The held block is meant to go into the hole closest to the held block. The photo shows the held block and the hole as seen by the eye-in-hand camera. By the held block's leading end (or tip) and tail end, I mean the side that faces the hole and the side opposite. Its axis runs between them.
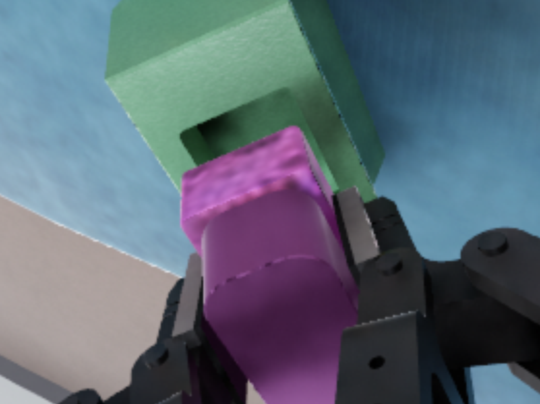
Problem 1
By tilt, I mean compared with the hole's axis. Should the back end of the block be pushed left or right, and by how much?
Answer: Right, 2°

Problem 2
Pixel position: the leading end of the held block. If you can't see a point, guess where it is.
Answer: (288, 238)

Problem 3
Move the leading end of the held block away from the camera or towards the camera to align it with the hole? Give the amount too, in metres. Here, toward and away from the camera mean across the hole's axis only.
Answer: away, 0.0063 m

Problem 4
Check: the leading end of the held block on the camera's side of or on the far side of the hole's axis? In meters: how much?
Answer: camera's side, 0.0063 m

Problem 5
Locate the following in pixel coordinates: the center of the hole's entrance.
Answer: (275, 188)

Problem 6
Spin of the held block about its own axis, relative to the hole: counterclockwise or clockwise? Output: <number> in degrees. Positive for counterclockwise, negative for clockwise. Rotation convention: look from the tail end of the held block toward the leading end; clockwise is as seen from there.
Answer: 1

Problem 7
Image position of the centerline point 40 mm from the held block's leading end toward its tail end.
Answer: (311, 361)

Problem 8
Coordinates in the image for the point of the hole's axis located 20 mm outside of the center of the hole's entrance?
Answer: (287, 234)

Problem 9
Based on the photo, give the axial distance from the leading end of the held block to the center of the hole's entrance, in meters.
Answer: 0.0275 m

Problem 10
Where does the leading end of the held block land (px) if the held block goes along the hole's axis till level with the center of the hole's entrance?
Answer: (272, 173)

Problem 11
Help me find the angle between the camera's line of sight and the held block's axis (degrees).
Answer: 41 degrees

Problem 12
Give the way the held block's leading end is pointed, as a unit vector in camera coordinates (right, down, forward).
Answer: [-0.05, -0.46, 0.89]

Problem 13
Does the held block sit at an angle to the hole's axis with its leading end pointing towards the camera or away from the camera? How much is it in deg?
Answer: away, 5 degrees

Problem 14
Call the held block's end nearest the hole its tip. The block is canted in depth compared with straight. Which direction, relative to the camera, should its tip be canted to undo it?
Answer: Toward the camera

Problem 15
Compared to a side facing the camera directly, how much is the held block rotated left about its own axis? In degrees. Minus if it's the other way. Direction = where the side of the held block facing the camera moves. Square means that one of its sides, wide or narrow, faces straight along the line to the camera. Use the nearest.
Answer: 15
